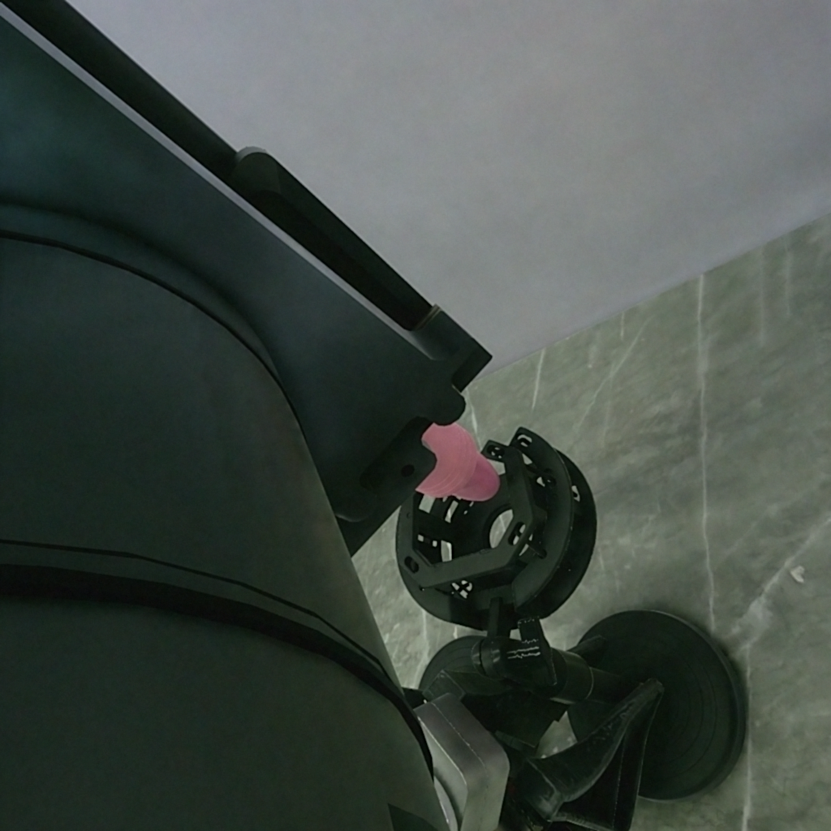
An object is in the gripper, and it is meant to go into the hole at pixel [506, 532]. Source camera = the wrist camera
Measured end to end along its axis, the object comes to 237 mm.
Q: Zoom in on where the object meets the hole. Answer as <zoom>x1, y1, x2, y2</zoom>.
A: <zoom>410, 350, 660, 600</zoom>
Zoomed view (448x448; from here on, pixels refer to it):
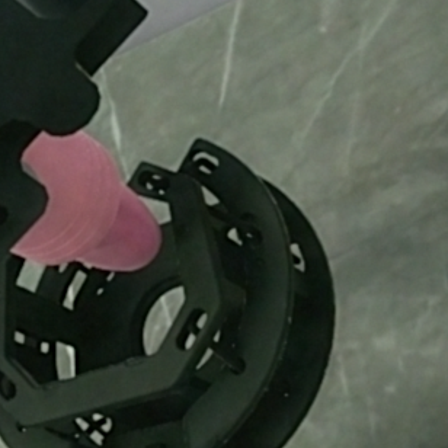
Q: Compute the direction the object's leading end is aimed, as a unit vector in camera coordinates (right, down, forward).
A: [0.57, 0.36, 0.74]
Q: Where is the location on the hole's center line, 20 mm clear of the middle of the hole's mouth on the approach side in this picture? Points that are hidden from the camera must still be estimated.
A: (136, 307)
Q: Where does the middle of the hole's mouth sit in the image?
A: (173, 327)
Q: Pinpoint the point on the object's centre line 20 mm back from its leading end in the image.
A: (96, 219)
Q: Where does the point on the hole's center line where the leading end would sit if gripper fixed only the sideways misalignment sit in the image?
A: (76, 275)
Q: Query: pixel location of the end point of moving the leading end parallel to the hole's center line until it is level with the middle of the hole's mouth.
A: (227, 298)
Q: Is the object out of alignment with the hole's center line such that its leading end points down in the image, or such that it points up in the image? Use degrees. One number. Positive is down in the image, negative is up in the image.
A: -1
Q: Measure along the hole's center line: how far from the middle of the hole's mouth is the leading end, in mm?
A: 49 mm
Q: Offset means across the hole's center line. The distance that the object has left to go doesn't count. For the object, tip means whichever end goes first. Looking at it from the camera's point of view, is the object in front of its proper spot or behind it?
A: front
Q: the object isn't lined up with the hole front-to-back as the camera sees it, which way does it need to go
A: back, away from the camera
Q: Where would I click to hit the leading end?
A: (134, 241)
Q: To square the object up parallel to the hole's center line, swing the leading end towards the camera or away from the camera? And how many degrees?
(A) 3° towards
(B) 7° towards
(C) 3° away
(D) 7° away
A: B
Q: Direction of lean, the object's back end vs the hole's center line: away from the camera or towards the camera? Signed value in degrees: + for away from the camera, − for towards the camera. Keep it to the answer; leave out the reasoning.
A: -7
